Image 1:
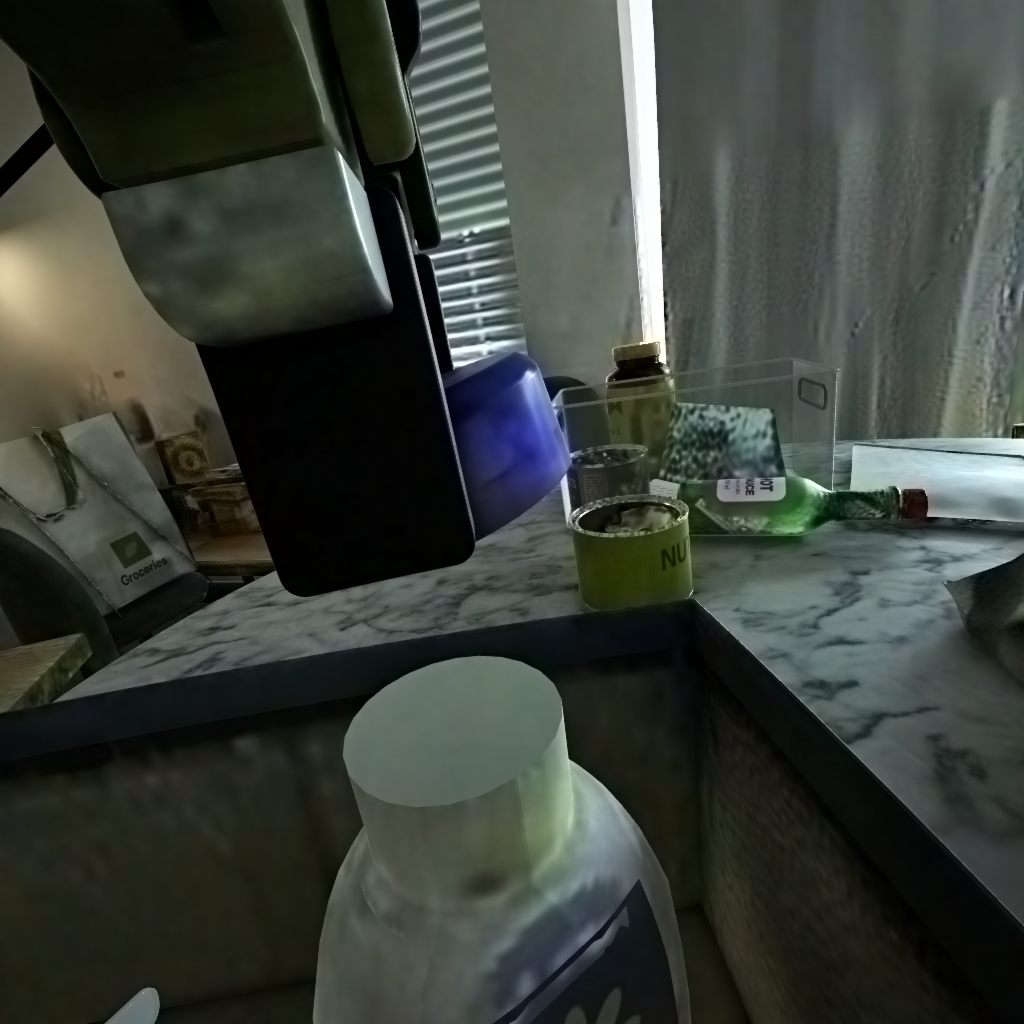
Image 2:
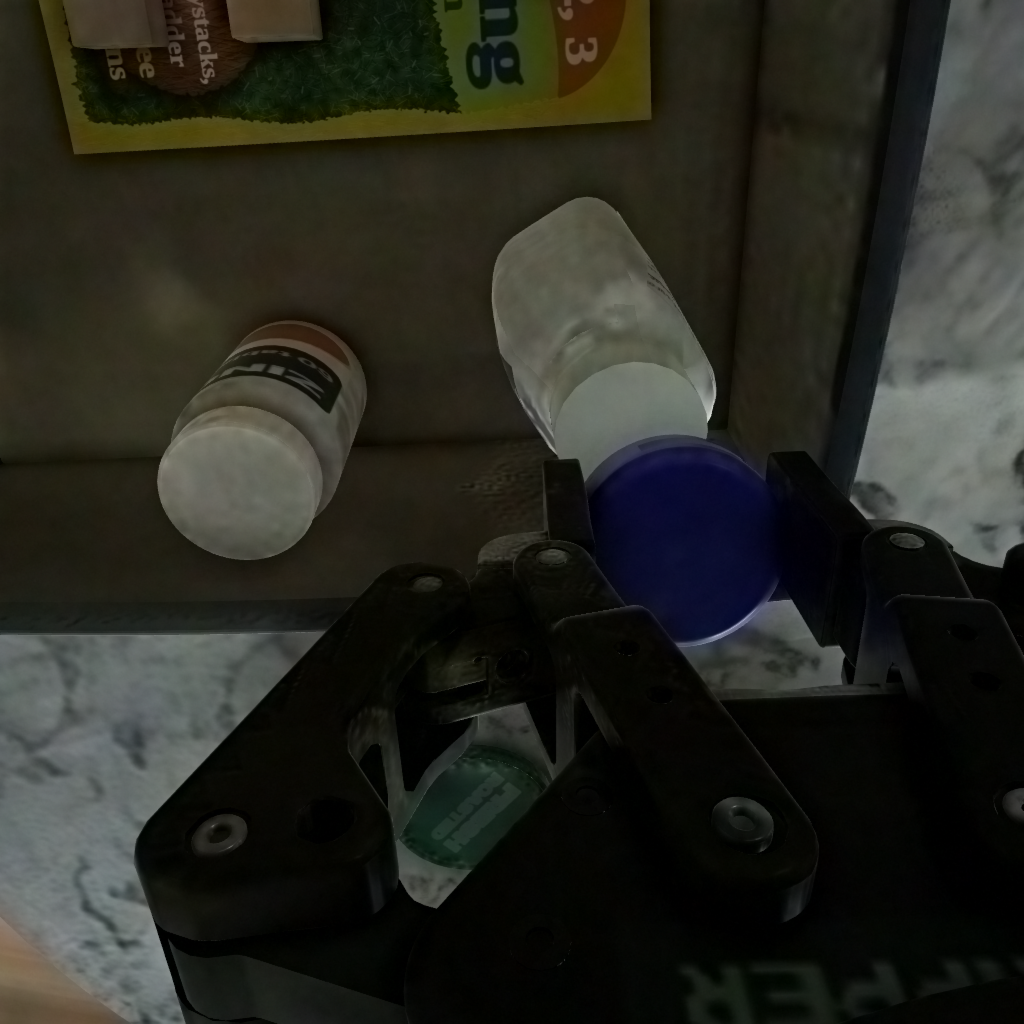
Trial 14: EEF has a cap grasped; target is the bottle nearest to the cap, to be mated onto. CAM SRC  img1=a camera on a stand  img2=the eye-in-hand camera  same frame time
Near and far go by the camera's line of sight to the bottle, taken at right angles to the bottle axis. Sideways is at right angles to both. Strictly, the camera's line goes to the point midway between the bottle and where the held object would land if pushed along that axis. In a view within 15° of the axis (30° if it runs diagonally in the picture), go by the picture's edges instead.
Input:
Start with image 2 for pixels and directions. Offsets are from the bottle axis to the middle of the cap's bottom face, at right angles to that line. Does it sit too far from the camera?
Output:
Yes.
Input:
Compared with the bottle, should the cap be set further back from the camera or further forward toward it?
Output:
Further forward
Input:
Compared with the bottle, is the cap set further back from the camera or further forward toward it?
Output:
Further back
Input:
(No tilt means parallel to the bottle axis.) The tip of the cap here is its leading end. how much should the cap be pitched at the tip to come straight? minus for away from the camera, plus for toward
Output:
+13°
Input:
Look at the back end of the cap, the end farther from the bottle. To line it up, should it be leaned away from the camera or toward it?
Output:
Away
